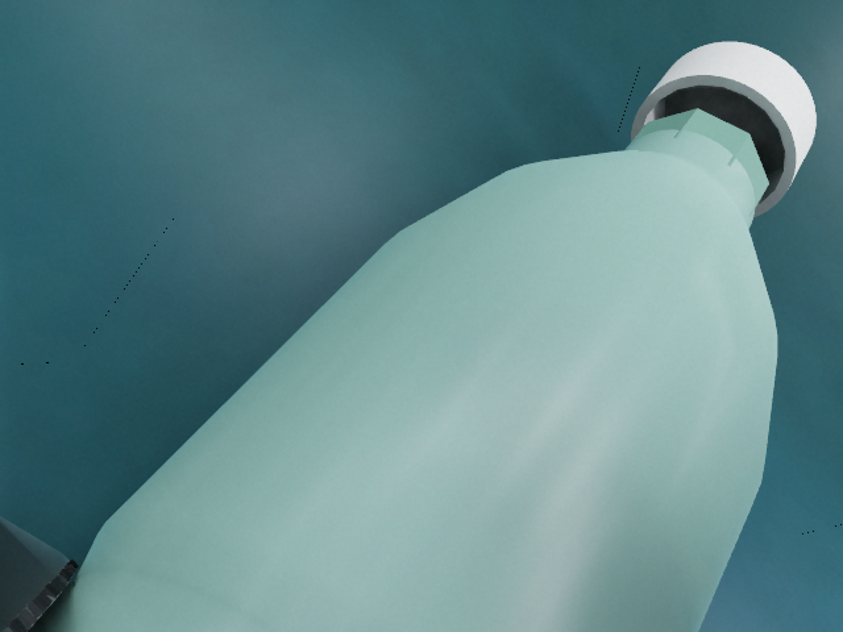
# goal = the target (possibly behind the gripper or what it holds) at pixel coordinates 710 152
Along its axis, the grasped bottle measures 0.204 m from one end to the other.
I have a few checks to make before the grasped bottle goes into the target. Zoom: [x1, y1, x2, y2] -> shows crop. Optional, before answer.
[323, 10, 843, 530]
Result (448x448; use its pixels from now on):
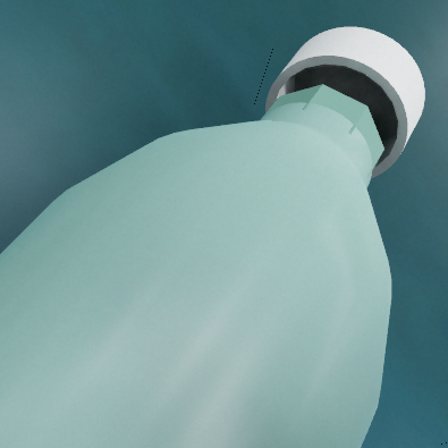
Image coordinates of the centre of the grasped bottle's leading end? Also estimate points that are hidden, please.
(322, 140)
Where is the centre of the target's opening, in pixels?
(333, 122)
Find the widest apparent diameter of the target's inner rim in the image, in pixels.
127 px
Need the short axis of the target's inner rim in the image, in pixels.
107 px
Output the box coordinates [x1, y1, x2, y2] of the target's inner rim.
[274, 64, 397, 175]
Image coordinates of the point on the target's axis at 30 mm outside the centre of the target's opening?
(283, 199)
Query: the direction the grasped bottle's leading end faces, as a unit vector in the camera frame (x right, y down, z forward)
[0.51, -0.57, 0.65]
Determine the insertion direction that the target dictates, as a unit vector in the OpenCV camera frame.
[0.50, -0.59, 0.64]
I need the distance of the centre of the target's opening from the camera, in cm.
19.5 cm
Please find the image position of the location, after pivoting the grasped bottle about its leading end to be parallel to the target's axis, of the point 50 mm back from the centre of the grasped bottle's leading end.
(225, 288)
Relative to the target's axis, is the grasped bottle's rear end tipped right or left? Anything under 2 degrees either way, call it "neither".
neither
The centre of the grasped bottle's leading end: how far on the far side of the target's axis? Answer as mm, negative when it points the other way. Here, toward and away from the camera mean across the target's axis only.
-1
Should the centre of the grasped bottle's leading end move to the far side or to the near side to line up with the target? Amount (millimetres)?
Far side, 1 mm
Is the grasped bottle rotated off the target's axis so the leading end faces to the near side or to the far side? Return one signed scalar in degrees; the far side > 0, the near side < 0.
0.9
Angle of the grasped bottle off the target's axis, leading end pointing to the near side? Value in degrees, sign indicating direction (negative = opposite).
-0.9
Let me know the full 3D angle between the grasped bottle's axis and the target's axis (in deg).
1.3 degrees
